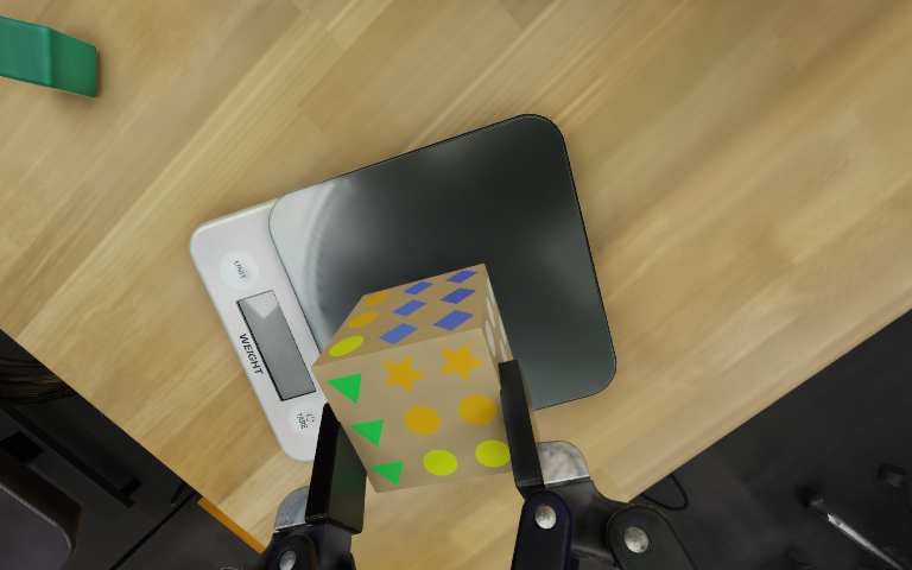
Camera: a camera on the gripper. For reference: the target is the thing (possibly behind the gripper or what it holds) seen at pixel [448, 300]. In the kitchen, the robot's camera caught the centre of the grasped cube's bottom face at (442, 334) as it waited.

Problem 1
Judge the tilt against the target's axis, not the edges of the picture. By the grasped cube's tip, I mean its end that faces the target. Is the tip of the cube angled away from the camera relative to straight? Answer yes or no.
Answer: no
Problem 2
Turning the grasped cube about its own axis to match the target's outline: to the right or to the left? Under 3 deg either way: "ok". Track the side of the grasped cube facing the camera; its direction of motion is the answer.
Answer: ok
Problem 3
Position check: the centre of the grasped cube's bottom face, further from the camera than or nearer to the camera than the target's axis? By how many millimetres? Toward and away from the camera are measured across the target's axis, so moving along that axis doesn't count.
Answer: 9 mm further
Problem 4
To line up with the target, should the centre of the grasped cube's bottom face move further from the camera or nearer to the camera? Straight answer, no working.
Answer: nearer
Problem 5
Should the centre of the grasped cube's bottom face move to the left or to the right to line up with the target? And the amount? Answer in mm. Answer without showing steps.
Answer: 1 mm right
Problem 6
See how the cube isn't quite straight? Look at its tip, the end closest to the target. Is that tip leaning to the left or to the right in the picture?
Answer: Right
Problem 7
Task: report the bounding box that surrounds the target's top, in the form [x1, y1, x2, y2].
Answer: [254, 101, 624, 458]
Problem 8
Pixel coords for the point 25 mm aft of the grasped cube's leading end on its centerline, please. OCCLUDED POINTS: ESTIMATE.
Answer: (434, 366)
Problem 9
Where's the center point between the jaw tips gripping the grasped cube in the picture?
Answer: (426, 386)
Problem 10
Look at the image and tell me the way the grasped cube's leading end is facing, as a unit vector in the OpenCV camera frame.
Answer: [0.08, -0.39, 0.92]
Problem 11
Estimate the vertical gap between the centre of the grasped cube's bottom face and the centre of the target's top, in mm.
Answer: 27
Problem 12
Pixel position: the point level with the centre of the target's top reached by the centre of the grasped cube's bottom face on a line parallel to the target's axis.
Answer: (444, 315)
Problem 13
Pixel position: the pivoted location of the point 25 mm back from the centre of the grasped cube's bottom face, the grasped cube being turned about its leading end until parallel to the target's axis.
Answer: (438, 356)
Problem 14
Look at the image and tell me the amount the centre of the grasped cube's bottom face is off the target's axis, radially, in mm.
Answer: 9
